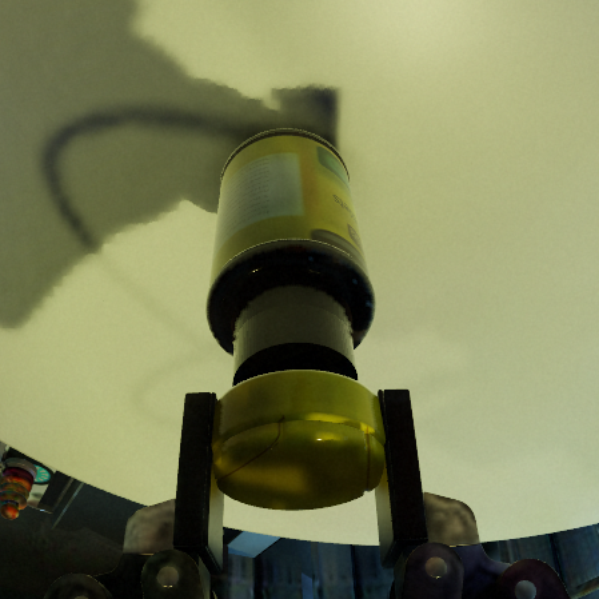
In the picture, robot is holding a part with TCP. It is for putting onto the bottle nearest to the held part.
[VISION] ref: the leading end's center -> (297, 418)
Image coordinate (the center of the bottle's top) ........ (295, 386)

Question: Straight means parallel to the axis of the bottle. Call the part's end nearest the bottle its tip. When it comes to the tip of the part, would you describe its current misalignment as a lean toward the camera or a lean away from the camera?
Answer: Toward
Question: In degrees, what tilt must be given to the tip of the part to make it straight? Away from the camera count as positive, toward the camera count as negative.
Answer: +5°
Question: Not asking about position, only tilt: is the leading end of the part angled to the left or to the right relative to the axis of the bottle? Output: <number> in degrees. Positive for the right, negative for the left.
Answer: 0
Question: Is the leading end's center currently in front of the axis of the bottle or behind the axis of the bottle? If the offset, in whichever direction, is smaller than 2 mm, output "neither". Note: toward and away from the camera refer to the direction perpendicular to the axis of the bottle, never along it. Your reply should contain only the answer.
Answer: in front
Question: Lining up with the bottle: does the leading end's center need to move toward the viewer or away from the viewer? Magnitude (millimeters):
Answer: away, 6 mm
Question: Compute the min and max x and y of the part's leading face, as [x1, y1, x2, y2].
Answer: [212, 369, 381, 457]
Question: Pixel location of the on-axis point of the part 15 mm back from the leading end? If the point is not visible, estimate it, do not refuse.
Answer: (299, 476)
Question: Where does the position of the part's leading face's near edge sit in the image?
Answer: (294, 369)
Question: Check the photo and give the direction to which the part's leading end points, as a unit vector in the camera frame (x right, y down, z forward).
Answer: [-0.07, -0.88, 0.48]
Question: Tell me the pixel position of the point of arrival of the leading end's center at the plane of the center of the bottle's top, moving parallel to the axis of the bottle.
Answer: (294, 371)
